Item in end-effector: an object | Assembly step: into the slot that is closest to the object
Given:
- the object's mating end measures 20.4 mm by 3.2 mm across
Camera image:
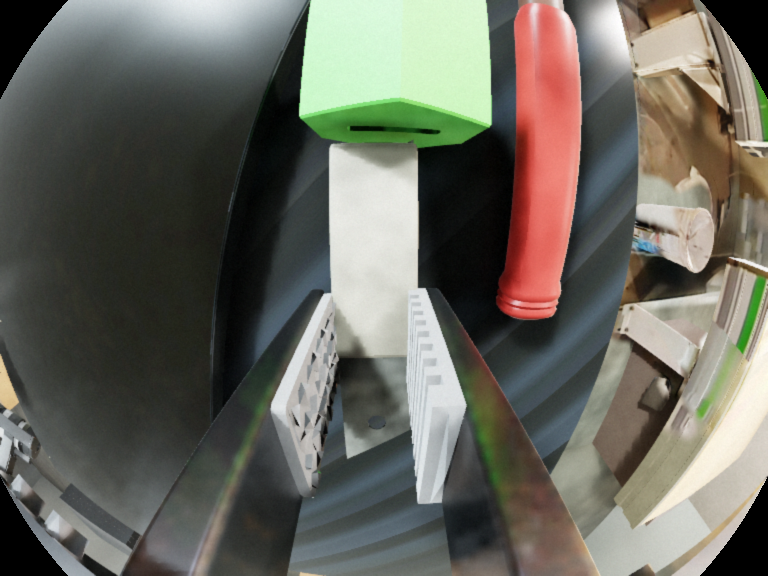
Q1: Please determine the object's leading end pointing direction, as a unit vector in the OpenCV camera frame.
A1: [0.02, -0.98, -0.19]
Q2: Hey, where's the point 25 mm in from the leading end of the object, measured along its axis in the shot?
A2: (372, 247)
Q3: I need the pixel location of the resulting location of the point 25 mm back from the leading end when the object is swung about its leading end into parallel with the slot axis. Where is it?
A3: (371, 245)
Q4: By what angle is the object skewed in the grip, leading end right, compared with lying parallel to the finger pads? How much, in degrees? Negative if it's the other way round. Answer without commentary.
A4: +1
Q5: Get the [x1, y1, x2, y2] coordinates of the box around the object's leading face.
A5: [333, 136, 416, 141]
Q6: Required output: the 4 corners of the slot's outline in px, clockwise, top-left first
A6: (346, 126), (442, 130), (437, 134), (348, 130)
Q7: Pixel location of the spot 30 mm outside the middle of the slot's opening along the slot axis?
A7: (389, 246)
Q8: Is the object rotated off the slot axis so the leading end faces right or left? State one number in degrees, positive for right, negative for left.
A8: -1
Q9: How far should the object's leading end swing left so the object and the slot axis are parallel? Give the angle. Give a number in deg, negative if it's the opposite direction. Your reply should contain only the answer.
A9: -1
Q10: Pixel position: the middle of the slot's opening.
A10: (393, 129)
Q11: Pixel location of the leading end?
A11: (375, 138)
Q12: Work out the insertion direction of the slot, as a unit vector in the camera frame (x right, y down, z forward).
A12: [0.03, -0.95, -0.31]
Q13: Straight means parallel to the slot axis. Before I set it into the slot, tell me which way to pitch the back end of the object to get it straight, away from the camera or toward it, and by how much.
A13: Away from the camera by 7°
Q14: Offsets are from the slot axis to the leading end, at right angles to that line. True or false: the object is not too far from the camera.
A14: True
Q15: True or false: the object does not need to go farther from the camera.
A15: False
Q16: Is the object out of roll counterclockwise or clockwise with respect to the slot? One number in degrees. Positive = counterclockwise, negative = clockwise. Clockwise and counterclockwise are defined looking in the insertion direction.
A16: -2
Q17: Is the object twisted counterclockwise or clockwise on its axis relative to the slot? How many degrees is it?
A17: 2 deg clockwise
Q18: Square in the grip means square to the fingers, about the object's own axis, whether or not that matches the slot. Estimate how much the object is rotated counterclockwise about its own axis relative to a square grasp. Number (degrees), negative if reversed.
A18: -2
